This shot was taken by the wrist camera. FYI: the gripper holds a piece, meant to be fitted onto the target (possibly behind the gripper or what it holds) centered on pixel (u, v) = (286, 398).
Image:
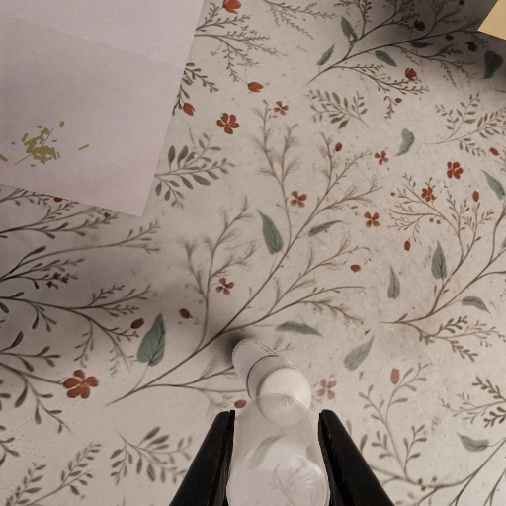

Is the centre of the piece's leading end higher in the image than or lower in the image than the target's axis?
Lower

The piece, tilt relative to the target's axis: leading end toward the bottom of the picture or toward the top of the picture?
Up

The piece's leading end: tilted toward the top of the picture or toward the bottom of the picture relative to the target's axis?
Up

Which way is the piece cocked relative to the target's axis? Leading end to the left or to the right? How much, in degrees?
Right, 12°

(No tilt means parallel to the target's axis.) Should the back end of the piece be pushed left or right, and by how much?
Right, 12°

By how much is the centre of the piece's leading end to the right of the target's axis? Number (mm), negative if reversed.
-10

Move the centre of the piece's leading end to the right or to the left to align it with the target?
Right

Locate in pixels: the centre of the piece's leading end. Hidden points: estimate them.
(274, 433)

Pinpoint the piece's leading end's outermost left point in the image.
(234, 431)

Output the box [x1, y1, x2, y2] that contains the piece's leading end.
[234, 392, 315, 473]

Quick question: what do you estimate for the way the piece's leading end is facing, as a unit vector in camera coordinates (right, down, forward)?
[0.04, 0.00, 1.00]

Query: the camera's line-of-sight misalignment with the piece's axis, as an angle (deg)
30°

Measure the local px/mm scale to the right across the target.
2.4

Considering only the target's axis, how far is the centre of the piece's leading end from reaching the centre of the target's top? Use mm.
21 mm

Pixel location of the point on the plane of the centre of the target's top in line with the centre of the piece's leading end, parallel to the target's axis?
(261, 409)

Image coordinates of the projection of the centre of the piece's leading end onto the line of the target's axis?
(304, 418)

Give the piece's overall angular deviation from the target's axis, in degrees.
15°
